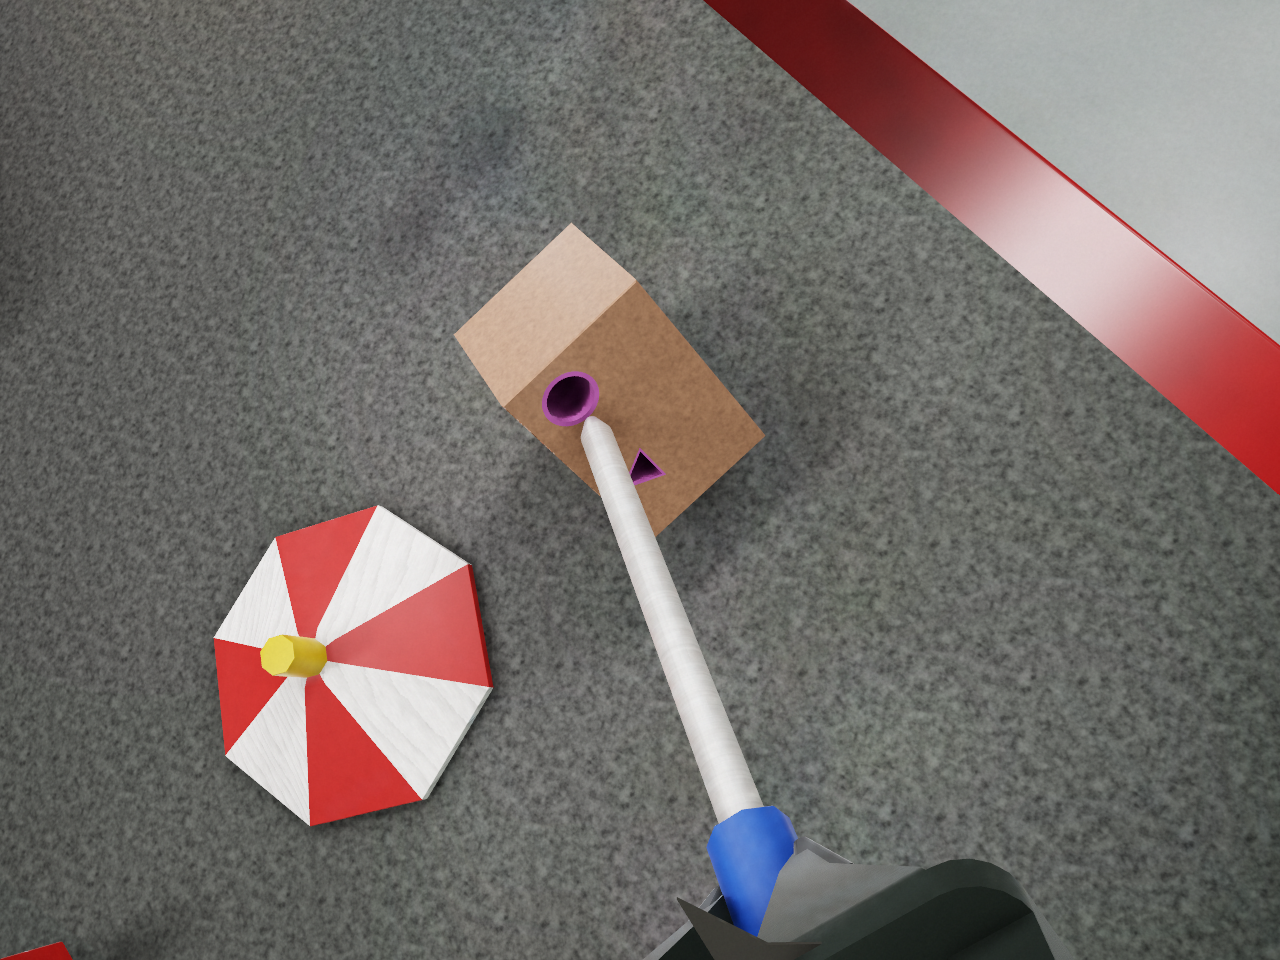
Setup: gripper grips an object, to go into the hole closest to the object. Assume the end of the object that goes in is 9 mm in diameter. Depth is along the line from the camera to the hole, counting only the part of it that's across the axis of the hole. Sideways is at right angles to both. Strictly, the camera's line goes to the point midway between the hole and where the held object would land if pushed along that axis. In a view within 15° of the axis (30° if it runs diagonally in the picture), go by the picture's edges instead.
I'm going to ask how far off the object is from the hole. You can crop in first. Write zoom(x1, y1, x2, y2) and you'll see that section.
zoom(500, 320, 670, 490)
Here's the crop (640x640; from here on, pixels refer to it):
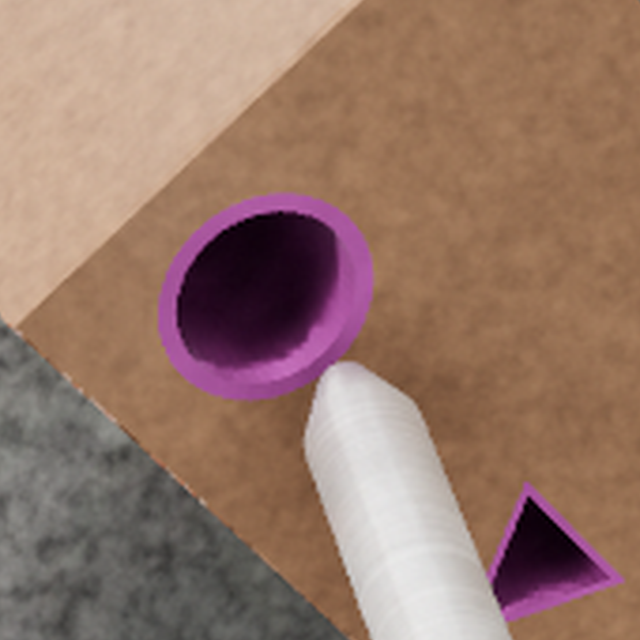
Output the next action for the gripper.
Tilt the object's rear end 11° right, pivoting on its leading end. Move the object 8.7 mm closer to the camera. Then slide it straight in.
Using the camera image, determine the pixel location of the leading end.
(343, 382)
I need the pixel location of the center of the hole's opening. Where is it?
(266, 298)
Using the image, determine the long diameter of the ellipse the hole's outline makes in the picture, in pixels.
191
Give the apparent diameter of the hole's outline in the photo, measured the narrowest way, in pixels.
158
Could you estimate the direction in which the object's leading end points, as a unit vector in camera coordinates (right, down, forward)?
[-0.25, -0.61, 0.75]
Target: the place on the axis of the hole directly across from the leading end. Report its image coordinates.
(277, 311)
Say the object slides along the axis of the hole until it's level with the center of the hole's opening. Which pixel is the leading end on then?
(332, 369)
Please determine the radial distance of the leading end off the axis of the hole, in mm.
8.7
